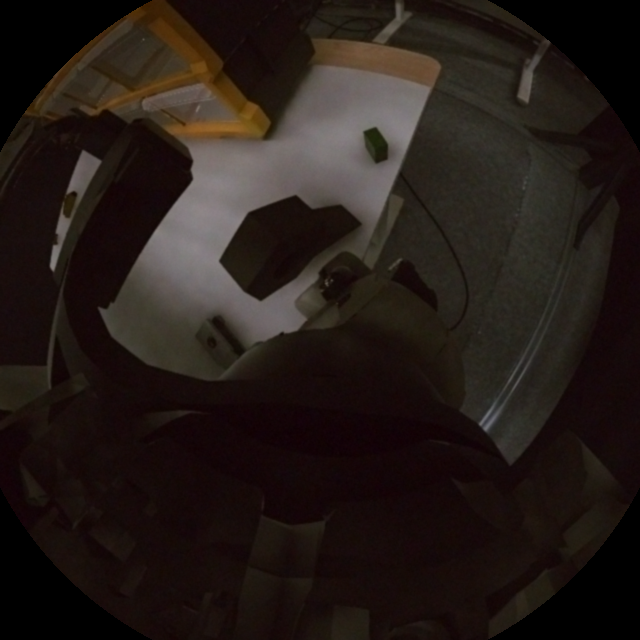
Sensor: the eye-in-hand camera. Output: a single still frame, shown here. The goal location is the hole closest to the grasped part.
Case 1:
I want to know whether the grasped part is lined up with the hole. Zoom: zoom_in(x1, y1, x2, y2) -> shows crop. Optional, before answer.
zoom_in(230, 220, 330, 320)
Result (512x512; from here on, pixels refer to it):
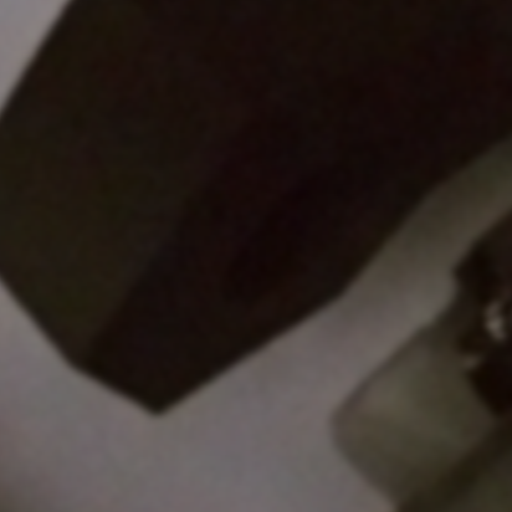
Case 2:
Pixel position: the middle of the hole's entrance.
[305, 228]
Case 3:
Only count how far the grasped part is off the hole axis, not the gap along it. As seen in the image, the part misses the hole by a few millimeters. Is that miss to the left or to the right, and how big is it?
To the left, 2.4 mm
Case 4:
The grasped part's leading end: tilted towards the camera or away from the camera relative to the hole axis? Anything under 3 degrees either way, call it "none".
towards
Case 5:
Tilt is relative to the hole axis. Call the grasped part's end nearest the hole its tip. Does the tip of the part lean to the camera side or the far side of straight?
It leans to the camera side, by 13°.
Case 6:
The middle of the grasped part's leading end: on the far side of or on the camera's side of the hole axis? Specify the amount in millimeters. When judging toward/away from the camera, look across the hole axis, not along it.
camera's side, 2.7 mm
